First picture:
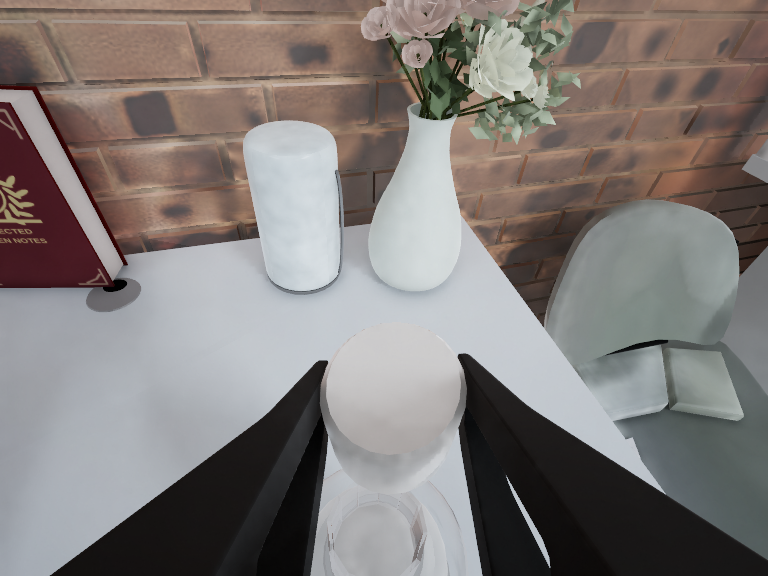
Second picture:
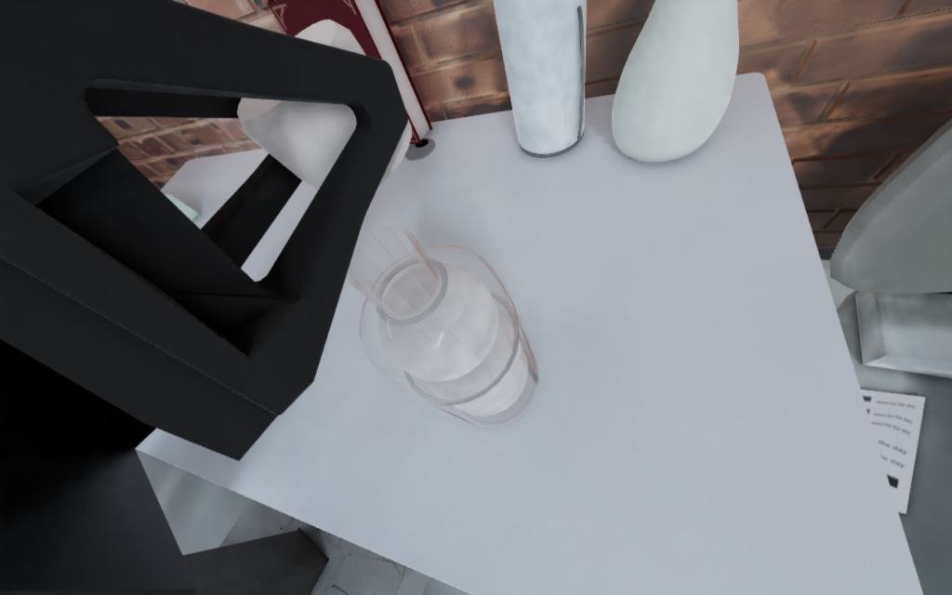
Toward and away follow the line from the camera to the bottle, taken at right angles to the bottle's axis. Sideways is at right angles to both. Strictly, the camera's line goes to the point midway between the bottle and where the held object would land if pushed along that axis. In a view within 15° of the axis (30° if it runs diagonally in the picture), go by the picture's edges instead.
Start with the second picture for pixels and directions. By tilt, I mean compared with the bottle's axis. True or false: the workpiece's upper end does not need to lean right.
false

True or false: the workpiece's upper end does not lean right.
true

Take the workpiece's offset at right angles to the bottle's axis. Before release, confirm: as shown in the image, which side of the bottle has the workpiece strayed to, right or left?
Right

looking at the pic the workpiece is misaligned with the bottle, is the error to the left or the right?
to the right

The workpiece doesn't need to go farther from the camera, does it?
No, it doesn't.

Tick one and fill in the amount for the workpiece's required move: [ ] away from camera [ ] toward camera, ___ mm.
Toward camera, 5.1 mm

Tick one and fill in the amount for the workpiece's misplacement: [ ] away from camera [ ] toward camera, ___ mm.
Away from camera, 5.1 mm
